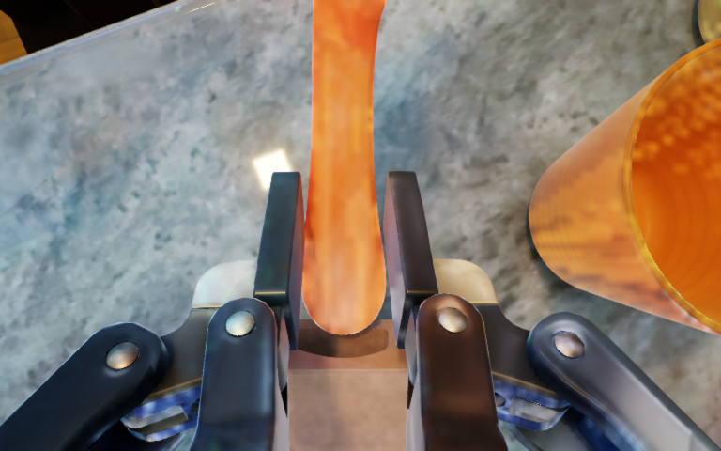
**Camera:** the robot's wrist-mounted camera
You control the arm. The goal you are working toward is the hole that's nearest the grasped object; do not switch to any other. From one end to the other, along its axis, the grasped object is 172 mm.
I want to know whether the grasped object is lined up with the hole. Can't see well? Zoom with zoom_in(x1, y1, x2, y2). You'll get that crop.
zoom_in(170, 40, 540, 410)
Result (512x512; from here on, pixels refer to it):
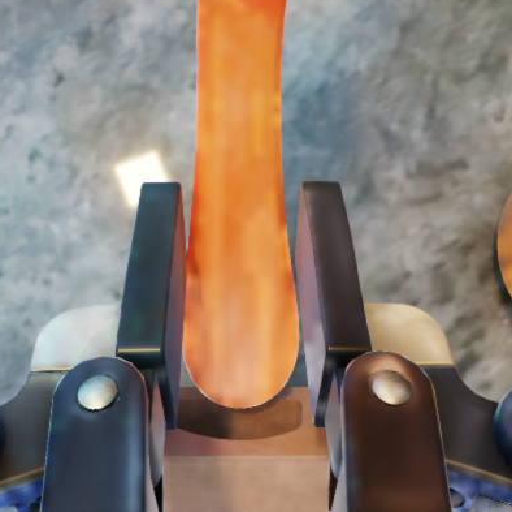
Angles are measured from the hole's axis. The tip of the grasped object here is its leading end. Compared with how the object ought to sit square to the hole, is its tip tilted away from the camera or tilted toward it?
Away from the camera
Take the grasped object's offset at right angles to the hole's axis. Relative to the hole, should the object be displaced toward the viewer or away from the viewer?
Toward the viewer
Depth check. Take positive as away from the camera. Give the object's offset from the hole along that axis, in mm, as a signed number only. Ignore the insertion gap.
+1.9
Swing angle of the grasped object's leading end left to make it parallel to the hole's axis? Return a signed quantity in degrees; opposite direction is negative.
0
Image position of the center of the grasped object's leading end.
(238, 397)
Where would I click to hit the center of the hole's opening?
(237, 418)
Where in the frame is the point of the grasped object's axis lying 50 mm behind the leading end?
(244, 203)
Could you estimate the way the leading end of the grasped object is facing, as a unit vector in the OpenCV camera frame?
[-0.04, 0.81, 0.59]
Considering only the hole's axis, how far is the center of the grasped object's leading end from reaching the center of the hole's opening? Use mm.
4.4 mm
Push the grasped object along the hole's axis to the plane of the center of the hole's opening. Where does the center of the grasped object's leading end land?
(238, 413)
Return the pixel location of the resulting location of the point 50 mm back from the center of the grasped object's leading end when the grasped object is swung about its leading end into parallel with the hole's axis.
(243, 184)
